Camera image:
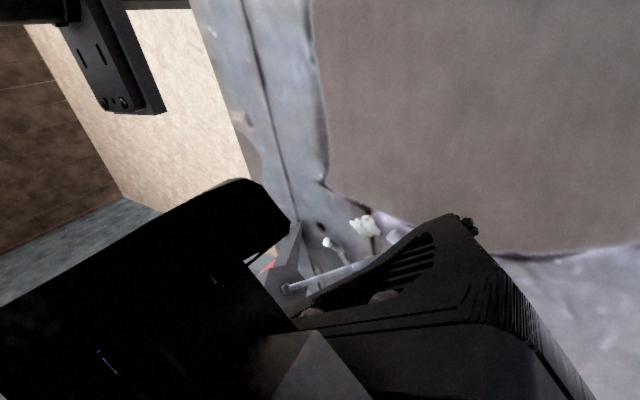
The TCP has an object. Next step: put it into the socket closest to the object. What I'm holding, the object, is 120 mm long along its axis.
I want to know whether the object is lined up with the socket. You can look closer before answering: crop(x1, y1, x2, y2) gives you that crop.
crop(230, 250, 330, 350)
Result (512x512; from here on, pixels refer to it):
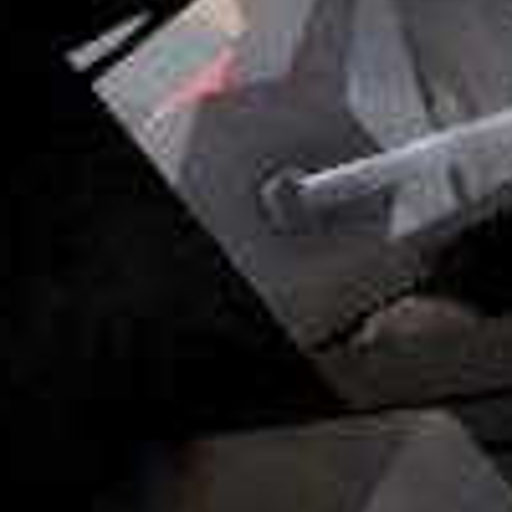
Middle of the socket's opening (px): (288, 201)
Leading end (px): (287, 202)
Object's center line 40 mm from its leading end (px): (486, 134)
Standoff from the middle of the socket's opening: 1 mm
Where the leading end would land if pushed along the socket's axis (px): (284, 203)
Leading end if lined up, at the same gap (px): (291, 200)

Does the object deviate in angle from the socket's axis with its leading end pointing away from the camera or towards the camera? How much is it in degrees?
Towards, 4.3°

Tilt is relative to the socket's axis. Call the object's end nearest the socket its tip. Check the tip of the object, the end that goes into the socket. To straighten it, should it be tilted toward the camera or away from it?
Away from it
